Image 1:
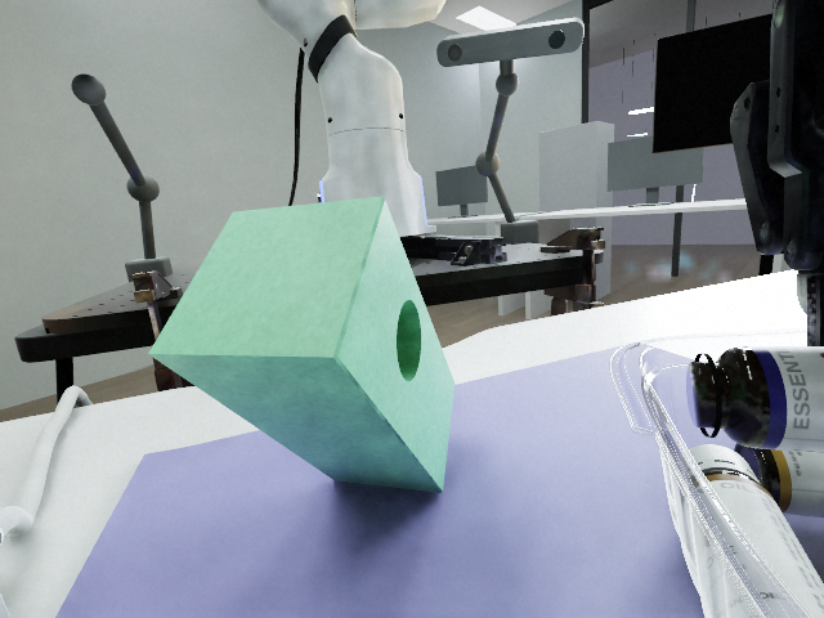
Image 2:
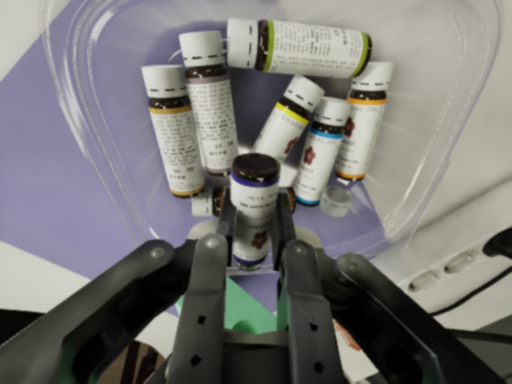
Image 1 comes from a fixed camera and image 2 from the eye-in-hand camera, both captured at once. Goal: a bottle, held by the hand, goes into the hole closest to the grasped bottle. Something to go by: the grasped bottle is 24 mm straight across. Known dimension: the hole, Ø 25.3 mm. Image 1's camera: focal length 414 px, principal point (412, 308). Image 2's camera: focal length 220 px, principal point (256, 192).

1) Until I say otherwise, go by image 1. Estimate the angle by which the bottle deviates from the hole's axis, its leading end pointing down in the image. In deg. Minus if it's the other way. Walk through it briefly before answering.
Leading end at (694, 394)
20 mm back along its center line: (794, 398)
If it were straight, that would be at (791, 397)
The difference has a component of 0.1 px up in the image
At about 4.35 px/mm, that's 0.1 / 4.35 = 0.0 mm
Its rear end leans asin(0.0 / 20) = 0° that way
Answer: 0
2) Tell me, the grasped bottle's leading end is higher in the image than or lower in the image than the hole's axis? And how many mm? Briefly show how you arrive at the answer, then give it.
Leading end at (694, 394), hole at (410, 340)
Gap along the axis ≈ 75.3 mm
Pushed straight in, it lands at (408, 383)
Its miss has a component of 43.1 px down in the image
Scale that way ≈ 3.27 px/mm
Offset = 43.1 / 3.27 = 13.2 mm
Answer: 13.2 mm lower
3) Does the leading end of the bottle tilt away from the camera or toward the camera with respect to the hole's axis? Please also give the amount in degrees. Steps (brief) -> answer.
If it were straight, the bottle would be seen about 107° from end-on
It's seen about 103° from end-on
Its rear end leans 107 - 103 = 4° toward the camera, so its leading end points away from the camera
Answer: 4° away
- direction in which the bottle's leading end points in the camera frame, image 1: [-0.93, 0.03, 0.36]
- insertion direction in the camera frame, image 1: [-0.95, 0.02, 0.30]
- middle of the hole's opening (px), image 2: (245, 336)
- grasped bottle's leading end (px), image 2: (248, 259)
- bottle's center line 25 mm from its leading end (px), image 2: (251, 231)
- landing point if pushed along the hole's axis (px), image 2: (250, 319)
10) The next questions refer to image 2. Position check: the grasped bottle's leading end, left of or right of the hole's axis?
right
